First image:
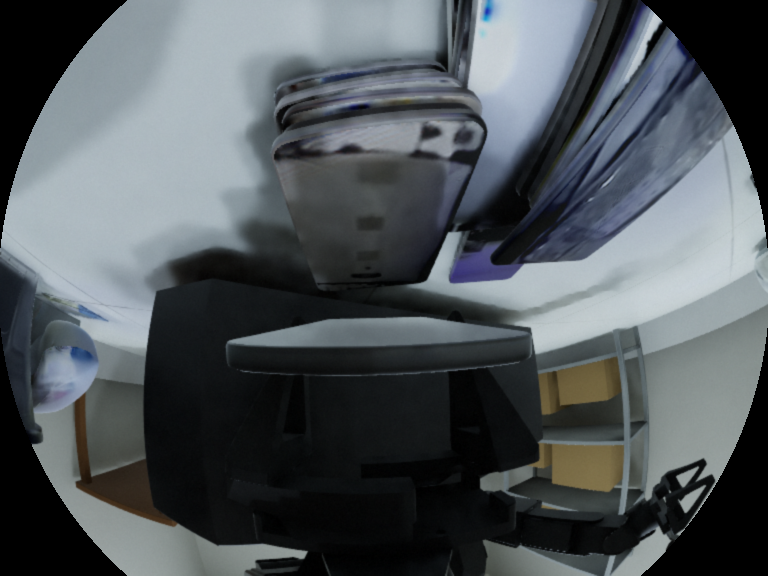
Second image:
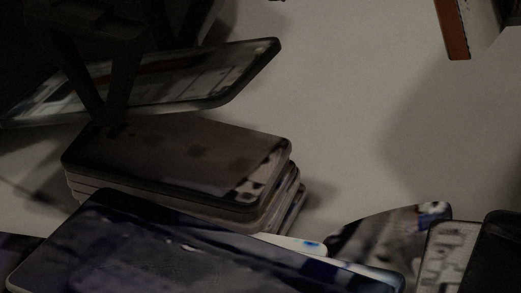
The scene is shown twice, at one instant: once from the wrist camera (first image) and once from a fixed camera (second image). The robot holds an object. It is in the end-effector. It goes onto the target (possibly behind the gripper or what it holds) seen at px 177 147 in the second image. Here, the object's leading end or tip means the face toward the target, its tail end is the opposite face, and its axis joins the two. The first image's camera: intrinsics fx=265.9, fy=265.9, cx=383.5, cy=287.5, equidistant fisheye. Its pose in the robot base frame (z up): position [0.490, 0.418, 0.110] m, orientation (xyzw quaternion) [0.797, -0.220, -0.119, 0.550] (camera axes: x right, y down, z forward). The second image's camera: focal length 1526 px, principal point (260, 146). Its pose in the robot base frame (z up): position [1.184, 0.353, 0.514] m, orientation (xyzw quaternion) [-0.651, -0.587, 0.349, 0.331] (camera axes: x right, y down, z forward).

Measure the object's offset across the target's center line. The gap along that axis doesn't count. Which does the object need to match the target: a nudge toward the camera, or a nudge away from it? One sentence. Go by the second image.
It needs a nudge toward the camera.
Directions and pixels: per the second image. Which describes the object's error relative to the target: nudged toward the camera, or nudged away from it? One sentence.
It's nudged away from the camera.
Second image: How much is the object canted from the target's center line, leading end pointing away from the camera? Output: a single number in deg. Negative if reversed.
-10.3
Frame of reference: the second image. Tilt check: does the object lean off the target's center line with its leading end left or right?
right
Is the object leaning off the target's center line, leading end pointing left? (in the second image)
no
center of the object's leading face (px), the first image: (376, 323)
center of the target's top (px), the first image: (370, 238)
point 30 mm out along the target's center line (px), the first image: (372, 297)
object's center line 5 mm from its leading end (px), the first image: (377, 333)
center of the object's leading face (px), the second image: (138, 88)
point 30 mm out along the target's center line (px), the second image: (172, 103)
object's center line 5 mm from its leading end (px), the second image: (135, 80)
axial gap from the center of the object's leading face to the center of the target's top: 36.4 mm
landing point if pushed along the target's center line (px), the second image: (145, 141)
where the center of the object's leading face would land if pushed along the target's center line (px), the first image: (374, 259)
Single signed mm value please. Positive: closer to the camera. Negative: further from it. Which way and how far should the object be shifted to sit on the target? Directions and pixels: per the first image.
21.0
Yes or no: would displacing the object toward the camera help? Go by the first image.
Yes
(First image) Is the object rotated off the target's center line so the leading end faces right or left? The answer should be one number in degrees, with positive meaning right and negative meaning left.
1.0
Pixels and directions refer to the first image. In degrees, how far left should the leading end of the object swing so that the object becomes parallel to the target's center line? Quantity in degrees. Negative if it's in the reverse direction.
1.0
